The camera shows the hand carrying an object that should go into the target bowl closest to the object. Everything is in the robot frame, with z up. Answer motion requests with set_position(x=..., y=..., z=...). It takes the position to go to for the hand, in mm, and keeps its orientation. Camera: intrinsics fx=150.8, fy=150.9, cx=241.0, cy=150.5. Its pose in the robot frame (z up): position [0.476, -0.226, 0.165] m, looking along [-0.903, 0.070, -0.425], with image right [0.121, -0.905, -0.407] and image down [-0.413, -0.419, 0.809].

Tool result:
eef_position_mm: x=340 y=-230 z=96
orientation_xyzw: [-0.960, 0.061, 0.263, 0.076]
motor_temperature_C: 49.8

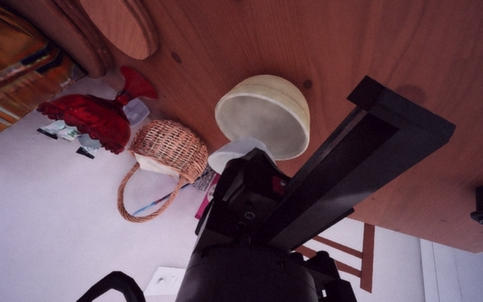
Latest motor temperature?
49.8 C
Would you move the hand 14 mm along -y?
set_position(x=340, y=-244, z=96)
